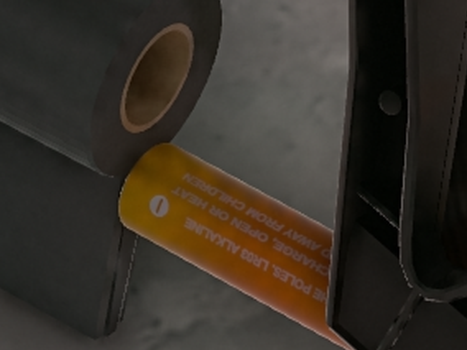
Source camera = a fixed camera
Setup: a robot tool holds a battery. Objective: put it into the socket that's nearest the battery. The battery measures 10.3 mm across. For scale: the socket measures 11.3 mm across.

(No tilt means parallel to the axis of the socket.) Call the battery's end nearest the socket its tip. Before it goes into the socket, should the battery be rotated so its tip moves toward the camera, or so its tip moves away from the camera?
It should be rotated so its tip moves toward the camera.
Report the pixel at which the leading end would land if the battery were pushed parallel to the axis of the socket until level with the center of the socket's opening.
(136, 178)
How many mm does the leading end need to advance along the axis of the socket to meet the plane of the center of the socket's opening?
1.0 mm
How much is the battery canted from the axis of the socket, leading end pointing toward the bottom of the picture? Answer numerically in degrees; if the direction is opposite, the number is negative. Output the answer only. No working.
-1
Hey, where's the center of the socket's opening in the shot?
(157, 78)
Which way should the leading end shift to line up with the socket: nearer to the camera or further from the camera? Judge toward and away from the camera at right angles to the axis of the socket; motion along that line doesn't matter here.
nearer
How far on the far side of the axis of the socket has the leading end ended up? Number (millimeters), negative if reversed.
7.0
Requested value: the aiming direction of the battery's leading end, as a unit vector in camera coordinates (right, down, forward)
[-0.83, -0.42, 0.36]
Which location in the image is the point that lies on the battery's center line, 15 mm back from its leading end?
(254, 242)
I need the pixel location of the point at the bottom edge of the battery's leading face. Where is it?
(121, 224)
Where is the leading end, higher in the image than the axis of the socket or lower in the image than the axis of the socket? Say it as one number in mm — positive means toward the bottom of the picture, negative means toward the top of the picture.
10.6
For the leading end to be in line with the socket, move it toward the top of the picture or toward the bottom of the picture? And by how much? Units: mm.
up, 10.6 mm
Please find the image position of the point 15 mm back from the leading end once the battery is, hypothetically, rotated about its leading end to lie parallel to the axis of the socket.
(257, 242)
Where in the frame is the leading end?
(144, 182)
